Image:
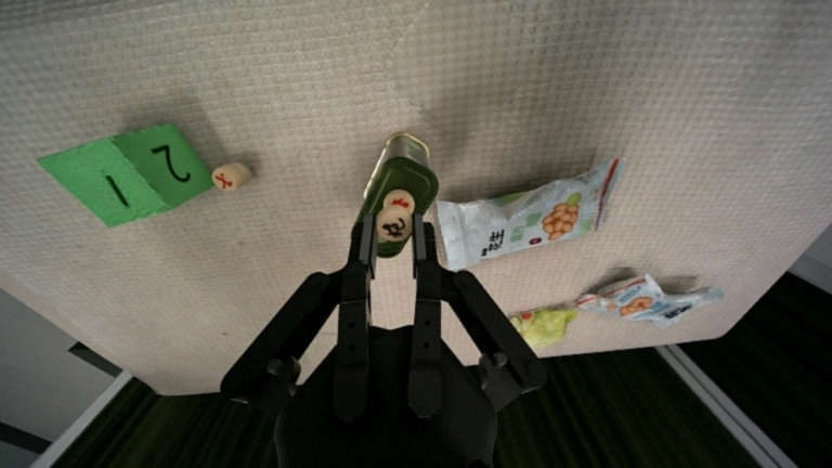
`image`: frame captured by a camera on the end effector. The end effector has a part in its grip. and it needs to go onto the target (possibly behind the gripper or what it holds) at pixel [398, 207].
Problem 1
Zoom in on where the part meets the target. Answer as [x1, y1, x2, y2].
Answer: [330, 160, 440, 270]
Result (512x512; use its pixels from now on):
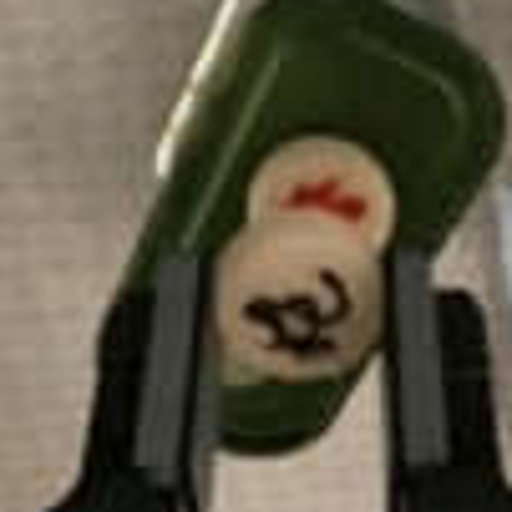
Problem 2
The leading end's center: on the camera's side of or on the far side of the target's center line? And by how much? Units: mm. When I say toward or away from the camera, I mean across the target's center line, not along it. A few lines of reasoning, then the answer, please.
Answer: Leading end at (301, 277), target at (320, 222)
Gap along the axis ≈ 27.5 mm
Pushed straight on, it lands at (307, 193)
Its miss has a component of 28.0 px towards the camera
Scale that way ≈ 5.37 px/mm
Offset = 28.0 / 5.37 = 5.2 mm
Final answer: camera's side, 5.2 mm
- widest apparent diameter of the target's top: 139 px
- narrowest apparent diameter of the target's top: 123 px
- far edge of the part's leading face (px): (297, 344)
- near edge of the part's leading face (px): (305, 204)
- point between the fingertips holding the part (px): (298, 327)
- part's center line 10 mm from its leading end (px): (299, 313)
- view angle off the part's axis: 30°
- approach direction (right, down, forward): [-0.04, -0.55, 0.83]
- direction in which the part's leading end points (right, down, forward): [-0.04, -0.55, 0.83]
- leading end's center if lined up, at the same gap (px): (316, 308)
